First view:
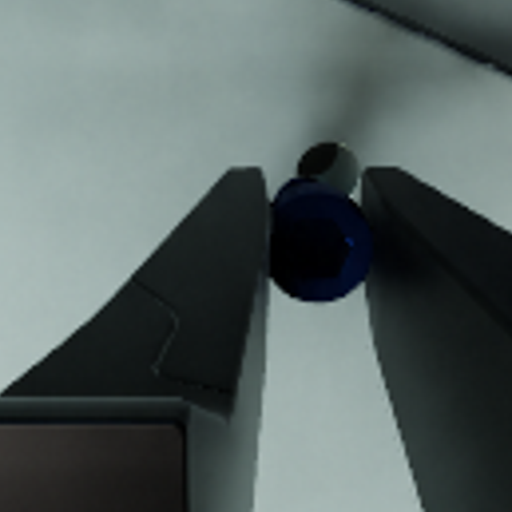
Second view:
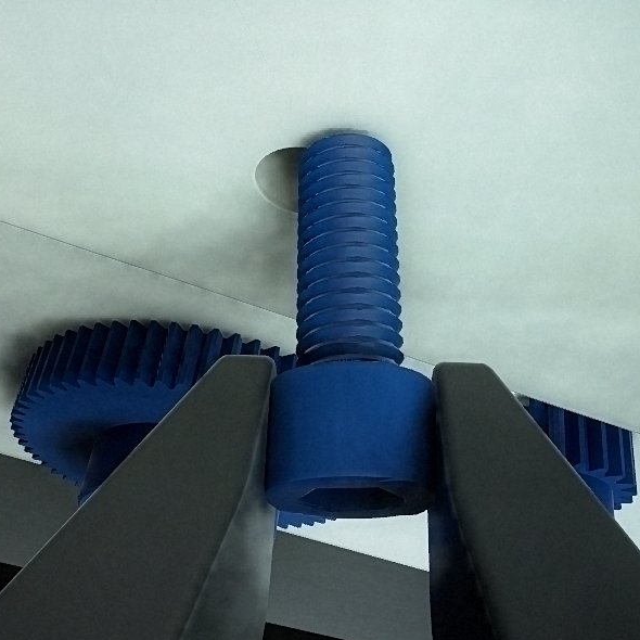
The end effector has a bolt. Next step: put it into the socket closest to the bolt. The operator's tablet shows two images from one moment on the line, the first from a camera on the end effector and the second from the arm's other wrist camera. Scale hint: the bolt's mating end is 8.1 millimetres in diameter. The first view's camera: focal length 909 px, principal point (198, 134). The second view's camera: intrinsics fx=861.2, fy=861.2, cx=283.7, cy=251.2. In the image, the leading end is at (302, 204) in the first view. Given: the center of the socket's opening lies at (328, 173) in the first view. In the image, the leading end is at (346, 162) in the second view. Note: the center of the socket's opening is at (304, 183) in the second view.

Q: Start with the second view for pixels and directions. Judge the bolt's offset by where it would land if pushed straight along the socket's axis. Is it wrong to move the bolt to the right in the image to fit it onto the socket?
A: Yes
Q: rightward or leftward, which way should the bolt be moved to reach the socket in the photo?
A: leftward
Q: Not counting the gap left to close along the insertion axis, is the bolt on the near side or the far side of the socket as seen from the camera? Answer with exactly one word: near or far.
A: near
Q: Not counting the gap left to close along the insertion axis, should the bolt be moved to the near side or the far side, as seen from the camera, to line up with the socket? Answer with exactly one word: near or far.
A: far
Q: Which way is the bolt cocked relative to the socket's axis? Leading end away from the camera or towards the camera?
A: Towards
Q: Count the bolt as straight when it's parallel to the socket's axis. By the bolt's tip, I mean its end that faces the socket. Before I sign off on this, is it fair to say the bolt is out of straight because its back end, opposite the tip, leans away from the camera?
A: Yes
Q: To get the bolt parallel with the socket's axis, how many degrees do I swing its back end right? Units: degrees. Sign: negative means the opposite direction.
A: -8
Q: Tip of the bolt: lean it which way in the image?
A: Right
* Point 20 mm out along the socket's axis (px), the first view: (362, 217)
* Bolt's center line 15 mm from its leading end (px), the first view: (309, 225)
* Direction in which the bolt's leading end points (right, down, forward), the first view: [0.05, -0.10, 0.99]
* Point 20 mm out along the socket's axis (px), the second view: (269, 380)
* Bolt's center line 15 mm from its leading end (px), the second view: (348, 323)
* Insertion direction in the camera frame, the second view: [0.15, -0.80, 0.58]
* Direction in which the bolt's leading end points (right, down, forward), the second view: [0.02, -0.88, 0.48]
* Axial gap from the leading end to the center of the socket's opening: 1.0 mm
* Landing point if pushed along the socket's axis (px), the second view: (347, 153)
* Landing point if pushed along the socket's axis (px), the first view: (301, 202)
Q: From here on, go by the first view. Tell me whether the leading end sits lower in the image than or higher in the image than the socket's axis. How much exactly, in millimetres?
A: 4.3 mm lower
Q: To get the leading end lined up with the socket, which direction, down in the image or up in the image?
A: Up
